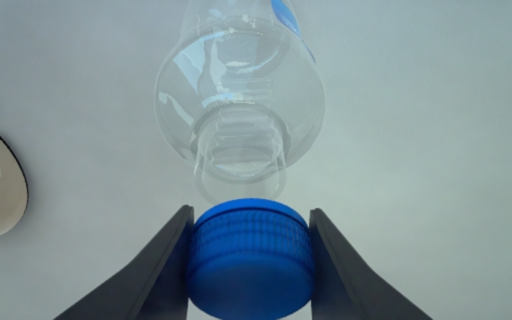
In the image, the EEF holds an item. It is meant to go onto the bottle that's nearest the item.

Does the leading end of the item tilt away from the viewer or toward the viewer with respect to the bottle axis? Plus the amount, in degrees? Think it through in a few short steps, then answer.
Leading end at x=250, y=238
10 mm back along its center line: x=251, y=270
If it were straight, that would be at x=251, y=269
The difference has a component of 1.1 px away from the viewer
At about 2.39 px/mm, that's 1.1 / 2.39 = 0.5 mm
Its back end leans asin(0.5 / 10) = 3° that way, so its leading end points toward the viewer
Answer: 3° toward
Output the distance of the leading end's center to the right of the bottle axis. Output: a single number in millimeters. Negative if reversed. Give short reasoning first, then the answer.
Leading end at x=250, y=238, bottle at x=240, y=179
Gap along the axis ≈ 13.6 mm
Pushed straight on, it lands at x=249, y=202
Its miss has a component of 8.9 px to the right
Scale that way ≈ 3.4 px/mm
Offset = 8.9 / 3.4 = 2.6 mm
Answer: +2.6
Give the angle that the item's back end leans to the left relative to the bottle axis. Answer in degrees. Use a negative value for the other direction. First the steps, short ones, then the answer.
Leading end at x=250, y=238
10 mm back along its center line: x=251, y=270
If it were straight, that would be at x=251, y=269
The difference has a component of 0.3 px to the left
At about 4.0 px/mm, that's 0.3 / 4.0 = 0.1 mm
Its back end leans asin(0.1 / 10) = 1° that way, so its leading end points to the right
Answer: +1
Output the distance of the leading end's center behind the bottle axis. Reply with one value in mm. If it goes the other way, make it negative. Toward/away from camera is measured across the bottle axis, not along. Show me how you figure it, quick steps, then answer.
Leading end at x=250, y=238, bottle at x=240, y=179
Gap along the axis ≈ 13.6 mm
Pushed straight on, it lands at x=249, y=202
Its miss has a component of 22.9 px away from the viewer
Scale that way ≈ 2.49 px/mm
Offset = 22.9 / 2.49 = 9.2 mm
Answer: +9.2
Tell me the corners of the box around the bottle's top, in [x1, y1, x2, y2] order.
[193, 141, 286, 212]
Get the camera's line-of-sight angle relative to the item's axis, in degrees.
53
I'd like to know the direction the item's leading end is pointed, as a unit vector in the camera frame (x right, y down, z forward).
[-0.02, -0.65, 0.76]
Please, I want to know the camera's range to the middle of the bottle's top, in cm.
10.0 cm
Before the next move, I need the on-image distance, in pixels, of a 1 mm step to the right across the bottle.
3.5
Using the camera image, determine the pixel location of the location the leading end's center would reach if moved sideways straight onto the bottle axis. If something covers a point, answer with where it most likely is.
x=240, y=215
